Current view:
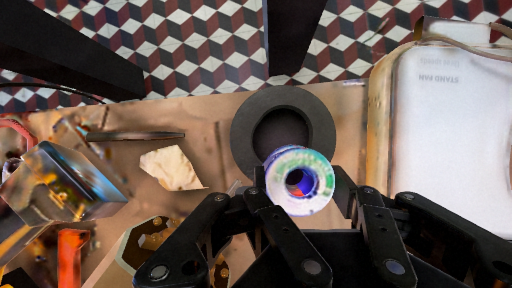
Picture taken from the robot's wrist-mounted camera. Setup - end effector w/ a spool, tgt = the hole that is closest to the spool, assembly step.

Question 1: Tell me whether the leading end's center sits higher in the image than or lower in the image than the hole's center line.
lower
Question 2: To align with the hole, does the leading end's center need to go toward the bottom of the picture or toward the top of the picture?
up
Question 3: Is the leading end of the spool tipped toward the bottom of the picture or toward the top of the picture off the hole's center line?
up
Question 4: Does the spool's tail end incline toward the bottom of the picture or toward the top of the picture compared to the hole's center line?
down
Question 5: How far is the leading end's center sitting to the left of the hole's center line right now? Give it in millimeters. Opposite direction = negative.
-6
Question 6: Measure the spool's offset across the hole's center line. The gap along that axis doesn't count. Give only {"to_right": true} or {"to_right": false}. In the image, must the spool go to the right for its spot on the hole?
{"to_right": false}
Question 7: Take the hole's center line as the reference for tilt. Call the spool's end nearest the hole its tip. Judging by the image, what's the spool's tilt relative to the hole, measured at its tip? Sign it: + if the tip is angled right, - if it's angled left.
-5°
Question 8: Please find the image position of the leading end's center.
(289, 178)
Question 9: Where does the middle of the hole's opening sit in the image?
(282, 138)
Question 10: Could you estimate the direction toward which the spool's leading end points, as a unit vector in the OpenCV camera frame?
[-0.02, -0.08, 1.00]
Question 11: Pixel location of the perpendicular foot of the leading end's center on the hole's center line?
(282, 137)
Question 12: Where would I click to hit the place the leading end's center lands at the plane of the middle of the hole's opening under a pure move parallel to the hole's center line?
(288, 177)
